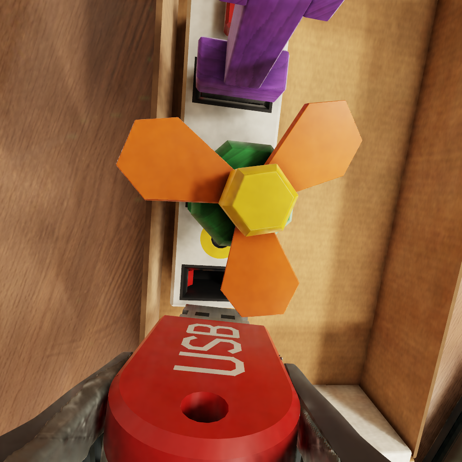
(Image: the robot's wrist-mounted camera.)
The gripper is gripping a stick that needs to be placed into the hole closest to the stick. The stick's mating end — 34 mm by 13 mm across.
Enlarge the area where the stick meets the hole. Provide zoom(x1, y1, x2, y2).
zoom(120, 192, 390, 462)
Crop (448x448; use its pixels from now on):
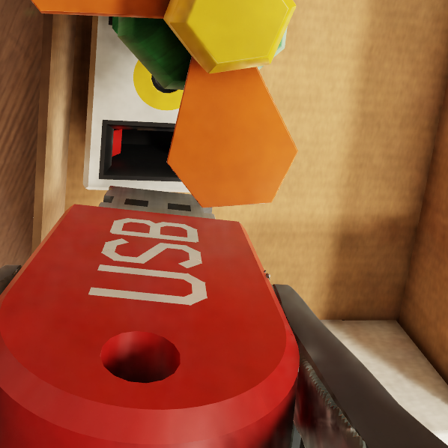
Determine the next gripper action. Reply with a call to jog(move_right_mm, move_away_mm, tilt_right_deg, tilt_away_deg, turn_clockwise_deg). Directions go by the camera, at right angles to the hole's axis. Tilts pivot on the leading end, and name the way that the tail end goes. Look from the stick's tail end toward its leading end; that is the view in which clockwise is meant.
jog(4.6, -15.9, 4, 12, -2)
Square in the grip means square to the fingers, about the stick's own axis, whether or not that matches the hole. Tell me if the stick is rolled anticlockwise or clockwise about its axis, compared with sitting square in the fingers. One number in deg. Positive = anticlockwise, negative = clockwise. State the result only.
-2
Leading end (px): [157, 208]
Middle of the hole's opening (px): [161, 152]
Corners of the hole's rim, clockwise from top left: [107, 125], [217, 130], [212, 177], [104, 174]
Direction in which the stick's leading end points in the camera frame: [-0.03, 0.02, 1.00]
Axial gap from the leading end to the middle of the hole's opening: 9.6 mm
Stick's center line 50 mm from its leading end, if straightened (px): [172, 313]
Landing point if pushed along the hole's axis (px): [155, 195]
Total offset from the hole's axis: 16.6 mm
